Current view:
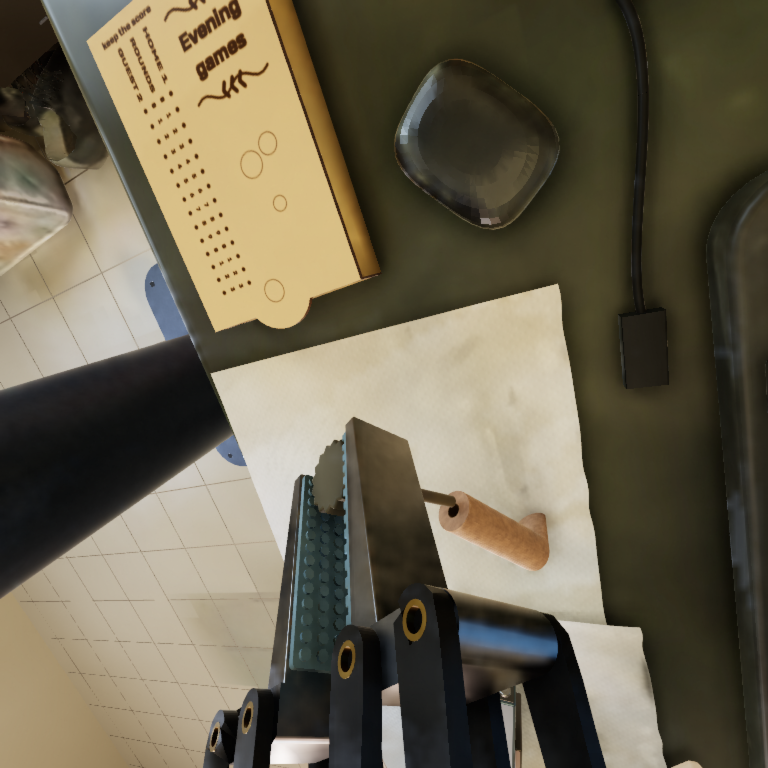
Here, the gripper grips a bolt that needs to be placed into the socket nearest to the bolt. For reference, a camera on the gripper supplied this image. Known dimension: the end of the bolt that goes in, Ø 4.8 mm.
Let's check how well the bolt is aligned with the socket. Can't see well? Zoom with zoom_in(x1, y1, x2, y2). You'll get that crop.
zoom_in(400, 440, 500, 540)
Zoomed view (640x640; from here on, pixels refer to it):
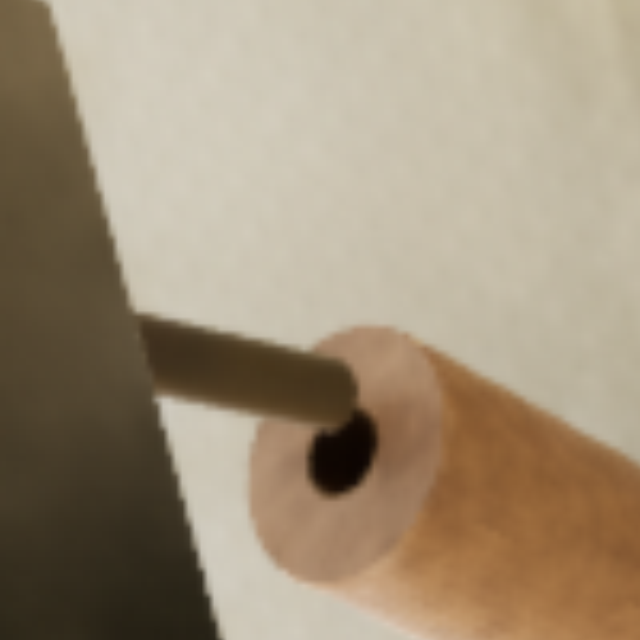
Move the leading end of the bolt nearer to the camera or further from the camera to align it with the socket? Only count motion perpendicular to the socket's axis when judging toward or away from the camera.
Further
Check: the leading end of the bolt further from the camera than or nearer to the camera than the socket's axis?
Nearer
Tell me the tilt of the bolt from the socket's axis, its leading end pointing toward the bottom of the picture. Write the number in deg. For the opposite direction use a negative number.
-10.9
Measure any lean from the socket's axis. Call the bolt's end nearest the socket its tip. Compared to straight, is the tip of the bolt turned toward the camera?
No
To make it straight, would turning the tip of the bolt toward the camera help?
Yes
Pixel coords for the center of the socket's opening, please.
(342, 451)
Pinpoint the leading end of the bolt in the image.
(334, 394)
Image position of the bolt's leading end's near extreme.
(359, 407)
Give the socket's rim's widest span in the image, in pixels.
91 px
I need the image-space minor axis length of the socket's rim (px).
62 px
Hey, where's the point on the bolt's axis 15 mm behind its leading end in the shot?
(167, 358)
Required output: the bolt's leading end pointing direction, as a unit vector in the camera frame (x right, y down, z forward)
[0.78, 0.31, 0.54]
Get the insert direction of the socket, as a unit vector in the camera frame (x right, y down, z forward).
[0.76, 0.49, 0.43]
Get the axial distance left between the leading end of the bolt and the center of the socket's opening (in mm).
4 mm
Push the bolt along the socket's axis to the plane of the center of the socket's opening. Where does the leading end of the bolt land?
(377, 418)
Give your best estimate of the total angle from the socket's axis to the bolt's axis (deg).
12.1°
